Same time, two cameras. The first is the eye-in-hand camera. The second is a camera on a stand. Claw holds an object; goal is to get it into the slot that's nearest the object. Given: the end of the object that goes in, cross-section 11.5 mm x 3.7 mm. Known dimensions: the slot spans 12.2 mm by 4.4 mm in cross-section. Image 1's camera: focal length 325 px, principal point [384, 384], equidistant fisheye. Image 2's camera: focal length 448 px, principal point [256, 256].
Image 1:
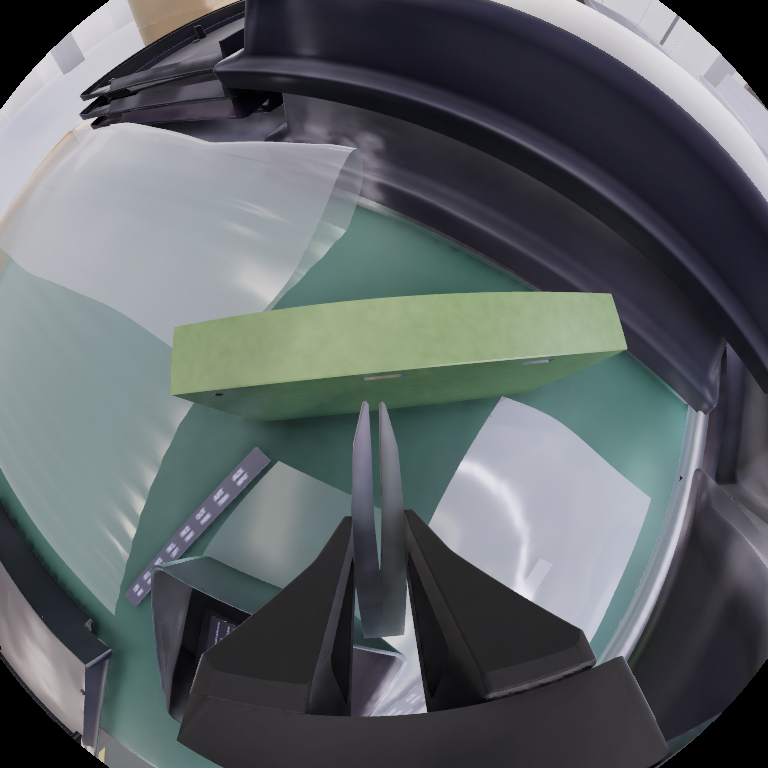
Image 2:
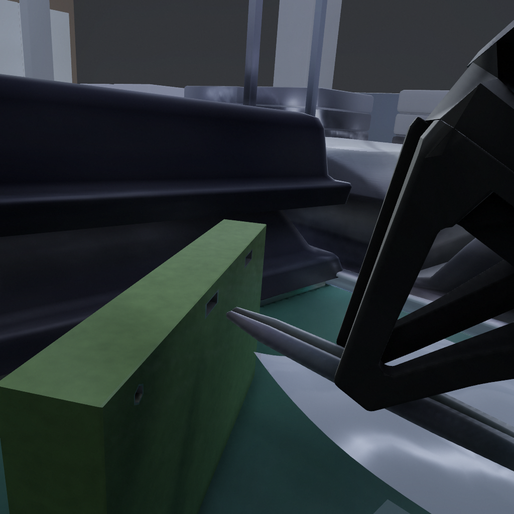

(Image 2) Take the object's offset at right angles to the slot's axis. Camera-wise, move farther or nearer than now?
Farther

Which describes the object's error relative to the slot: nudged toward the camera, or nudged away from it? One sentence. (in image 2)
It's nudged toward the camera.

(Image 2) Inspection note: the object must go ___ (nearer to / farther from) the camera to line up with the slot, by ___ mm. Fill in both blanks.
Farther from, 4 mm

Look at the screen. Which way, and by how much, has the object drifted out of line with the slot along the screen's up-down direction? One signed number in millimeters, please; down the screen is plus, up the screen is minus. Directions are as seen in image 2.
+2 mm

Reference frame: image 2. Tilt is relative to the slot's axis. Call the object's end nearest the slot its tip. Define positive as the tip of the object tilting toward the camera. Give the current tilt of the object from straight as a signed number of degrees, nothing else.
3.3

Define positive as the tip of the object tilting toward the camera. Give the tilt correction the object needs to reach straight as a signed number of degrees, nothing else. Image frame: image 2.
-3.3

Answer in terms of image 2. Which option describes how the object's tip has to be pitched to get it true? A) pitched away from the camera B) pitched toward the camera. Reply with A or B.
A

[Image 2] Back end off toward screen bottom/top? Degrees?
Toward screen bottom, 16.4°

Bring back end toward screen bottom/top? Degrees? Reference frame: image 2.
Toward screen top, 16.4°

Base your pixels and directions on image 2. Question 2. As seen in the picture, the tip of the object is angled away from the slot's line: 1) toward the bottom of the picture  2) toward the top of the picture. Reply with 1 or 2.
2
